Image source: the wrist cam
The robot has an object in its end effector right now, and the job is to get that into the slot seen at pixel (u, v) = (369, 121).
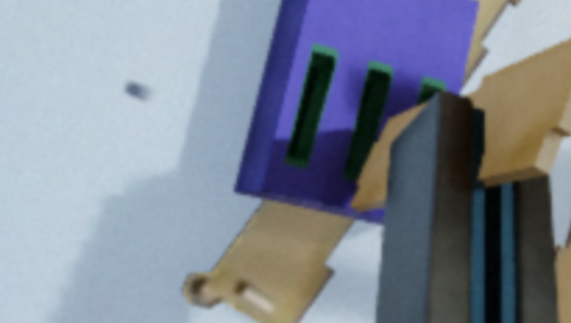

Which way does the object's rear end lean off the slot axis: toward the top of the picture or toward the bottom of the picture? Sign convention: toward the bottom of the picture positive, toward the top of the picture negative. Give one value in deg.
-3

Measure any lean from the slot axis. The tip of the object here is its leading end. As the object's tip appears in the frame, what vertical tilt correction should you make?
Tip tilted up

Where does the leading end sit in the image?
[370, 166]

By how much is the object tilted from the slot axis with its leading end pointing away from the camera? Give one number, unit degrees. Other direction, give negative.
-3

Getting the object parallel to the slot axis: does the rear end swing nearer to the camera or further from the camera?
Nearer

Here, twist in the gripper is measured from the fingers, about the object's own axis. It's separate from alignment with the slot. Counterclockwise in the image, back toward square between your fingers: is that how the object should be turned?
Yes

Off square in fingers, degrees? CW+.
+13°

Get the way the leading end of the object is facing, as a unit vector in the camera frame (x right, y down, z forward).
[-0.46, 0.13, 0.88]

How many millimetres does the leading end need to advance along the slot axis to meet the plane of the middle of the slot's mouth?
2.7 mm

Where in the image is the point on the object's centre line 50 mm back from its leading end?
[470, 133]

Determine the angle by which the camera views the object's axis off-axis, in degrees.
20°

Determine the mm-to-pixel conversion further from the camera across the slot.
4.4

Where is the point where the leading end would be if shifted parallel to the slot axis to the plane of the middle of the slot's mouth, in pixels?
[366, 166]

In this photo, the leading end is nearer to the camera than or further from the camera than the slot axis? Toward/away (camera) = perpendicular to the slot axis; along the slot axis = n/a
Nearer

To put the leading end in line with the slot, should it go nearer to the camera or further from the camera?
Further

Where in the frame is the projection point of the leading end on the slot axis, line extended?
[372, 120]

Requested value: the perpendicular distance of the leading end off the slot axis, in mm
9.9 mm
